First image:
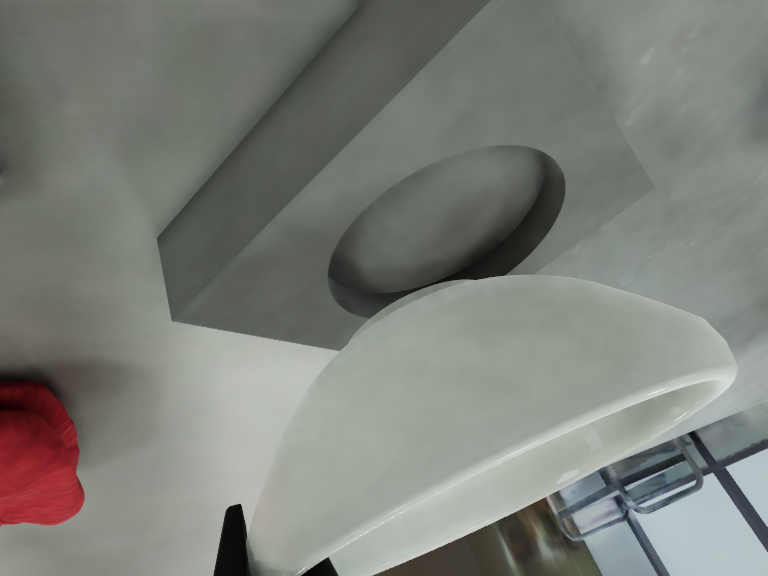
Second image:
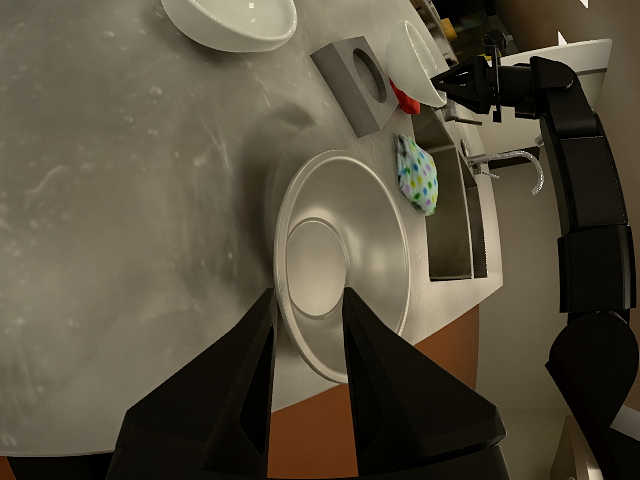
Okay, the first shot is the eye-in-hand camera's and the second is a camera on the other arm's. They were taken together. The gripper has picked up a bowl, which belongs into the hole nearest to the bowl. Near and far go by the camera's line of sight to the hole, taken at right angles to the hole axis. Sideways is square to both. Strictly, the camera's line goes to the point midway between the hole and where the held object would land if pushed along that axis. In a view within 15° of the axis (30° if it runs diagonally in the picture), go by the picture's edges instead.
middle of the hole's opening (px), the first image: (449, 246)
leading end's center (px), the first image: (420, 330)
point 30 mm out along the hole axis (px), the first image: (491, 322)
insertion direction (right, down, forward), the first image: [-0.35, -0.79, 0.50]
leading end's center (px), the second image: (394, 74)
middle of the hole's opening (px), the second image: (370, 75)
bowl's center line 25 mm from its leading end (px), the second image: (410, 67)
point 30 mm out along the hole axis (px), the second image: (391, 66)
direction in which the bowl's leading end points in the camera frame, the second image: [-0.74, 0.12, 0.66]
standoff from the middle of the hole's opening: 25 mm
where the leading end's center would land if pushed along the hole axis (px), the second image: (378, 80)
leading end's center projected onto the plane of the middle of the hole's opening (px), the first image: (391, 266)

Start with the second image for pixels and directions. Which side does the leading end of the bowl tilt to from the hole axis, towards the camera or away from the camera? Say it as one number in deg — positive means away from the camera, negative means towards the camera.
1

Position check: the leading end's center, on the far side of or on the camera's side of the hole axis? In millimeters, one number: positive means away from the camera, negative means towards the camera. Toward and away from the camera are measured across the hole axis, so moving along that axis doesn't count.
17

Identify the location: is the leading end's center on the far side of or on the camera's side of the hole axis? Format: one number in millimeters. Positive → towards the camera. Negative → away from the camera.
-17

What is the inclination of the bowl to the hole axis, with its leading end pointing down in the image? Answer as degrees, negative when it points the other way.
1

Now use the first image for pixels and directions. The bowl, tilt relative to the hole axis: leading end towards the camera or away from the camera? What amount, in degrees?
0 deg
